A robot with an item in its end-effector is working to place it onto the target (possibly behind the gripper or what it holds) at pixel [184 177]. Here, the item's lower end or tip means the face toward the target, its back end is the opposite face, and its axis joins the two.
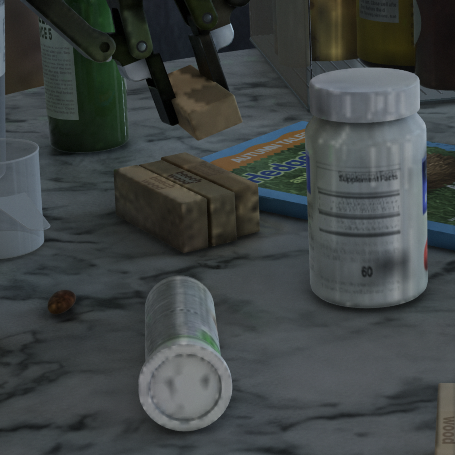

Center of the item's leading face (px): (198, 115)
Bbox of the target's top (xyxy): [137, 159, 235, 197]
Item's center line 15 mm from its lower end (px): (190, 88)
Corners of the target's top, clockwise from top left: (137, 164), (162, 159), (235, 191), (208, 197)
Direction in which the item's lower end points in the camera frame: [0.29, 0.88, 0.38]
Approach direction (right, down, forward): [0.05, 0.95, 0.32]
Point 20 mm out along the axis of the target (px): (182, 139)
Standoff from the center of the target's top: 25.9 mm
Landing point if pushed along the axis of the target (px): (201, 163)
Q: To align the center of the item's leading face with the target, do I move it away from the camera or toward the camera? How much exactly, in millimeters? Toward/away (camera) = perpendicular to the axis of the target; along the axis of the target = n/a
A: Toward, 23.6 mm
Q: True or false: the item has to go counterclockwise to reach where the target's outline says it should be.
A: True.
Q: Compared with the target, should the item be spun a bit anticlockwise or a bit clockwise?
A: anticlockwise
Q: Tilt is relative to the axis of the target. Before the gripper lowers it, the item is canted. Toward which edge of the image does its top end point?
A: Left
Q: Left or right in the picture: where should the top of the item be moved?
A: Right
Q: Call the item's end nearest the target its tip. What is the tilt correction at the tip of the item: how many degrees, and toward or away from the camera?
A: 4° toward the camera
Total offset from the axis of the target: 25.3 mm
